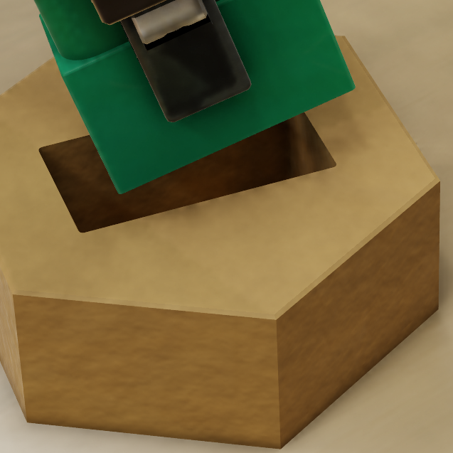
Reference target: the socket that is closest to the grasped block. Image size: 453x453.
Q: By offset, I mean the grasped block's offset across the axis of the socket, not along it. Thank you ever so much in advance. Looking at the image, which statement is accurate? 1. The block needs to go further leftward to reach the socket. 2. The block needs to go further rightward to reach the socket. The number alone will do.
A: 1
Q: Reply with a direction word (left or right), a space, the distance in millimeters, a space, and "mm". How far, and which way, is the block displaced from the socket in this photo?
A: right 9.6 mm
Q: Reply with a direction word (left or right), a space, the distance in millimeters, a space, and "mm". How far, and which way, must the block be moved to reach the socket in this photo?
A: left 9.6 mm
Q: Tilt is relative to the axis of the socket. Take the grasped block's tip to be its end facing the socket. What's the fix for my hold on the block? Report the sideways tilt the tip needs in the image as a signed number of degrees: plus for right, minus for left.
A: -17.6°
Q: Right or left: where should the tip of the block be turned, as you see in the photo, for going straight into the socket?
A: left
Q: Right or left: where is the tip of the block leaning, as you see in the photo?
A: right
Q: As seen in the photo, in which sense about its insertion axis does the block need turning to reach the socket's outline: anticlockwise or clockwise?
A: anticlockwise
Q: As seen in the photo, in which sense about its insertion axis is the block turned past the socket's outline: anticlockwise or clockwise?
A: clockwise
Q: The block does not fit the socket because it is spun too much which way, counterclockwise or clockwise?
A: clockwise
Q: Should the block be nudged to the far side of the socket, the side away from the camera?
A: No
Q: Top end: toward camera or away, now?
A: away
